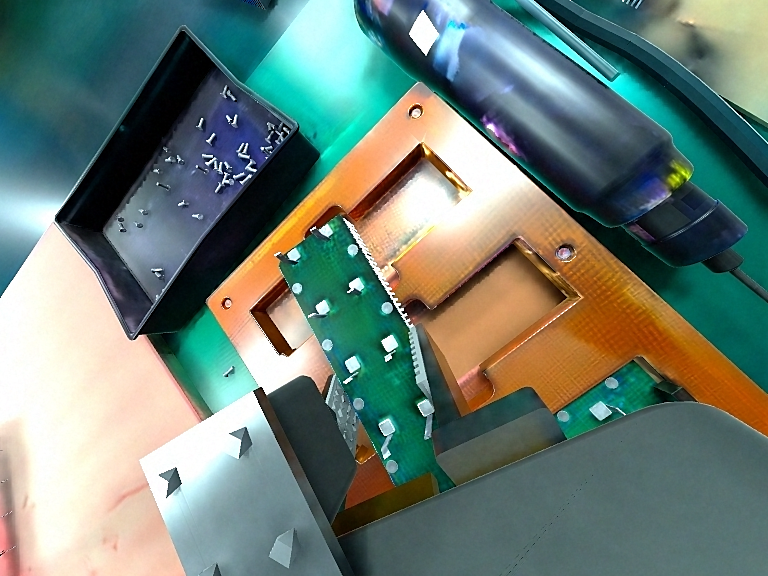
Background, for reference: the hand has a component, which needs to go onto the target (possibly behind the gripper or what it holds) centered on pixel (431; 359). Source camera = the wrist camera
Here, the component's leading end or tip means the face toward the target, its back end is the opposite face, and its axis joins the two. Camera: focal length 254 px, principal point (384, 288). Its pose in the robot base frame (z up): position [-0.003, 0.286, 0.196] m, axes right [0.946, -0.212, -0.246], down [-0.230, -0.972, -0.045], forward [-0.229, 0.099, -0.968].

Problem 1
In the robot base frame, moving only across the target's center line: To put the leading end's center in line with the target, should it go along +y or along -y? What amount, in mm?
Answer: -y, 2.9 mm
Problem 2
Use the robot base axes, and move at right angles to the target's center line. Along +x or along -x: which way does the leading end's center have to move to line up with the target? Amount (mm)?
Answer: +x, 19.1 mm
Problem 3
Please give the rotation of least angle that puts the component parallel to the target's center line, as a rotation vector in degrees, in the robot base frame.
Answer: [-1, 0, 0]
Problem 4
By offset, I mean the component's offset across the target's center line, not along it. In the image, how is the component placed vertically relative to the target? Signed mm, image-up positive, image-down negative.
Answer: -1.3 mm
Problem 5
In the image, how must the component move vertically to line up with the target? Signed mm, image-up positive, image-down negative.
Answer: +1.3 mm
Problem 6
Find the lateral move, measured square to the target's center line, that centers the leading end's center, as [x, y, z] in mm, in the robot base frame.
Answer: [19.1, -2.9, 0.0]
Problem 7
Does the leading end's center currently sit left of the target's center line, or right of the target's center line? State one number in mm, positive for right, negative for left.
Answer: -19.3
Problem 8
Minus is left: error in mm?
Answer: -19.3 mm
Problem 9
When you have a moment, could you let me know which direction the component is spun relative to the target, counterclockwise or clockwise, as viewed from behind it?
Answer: Clockwise
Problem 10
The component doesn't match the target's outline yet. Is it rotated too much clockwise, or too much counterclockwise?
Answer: It's rotated too much clockwise.
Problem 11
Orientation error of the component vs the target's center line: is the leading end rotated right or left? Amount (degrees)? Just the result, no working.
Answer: 0 degrees
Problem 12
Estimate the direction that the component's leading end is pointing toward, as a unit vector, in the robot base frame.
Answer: [0.00, 0.01, -1.00]
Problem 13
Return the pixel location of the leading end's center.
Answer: (393, 368)
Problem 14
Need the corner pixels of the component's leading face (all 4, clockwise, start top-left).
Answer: (295, 266), (353, 225), (517, 498), (438, 530)
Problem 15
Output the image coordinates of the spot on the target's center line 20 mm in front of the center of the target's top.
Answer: (428, 367)
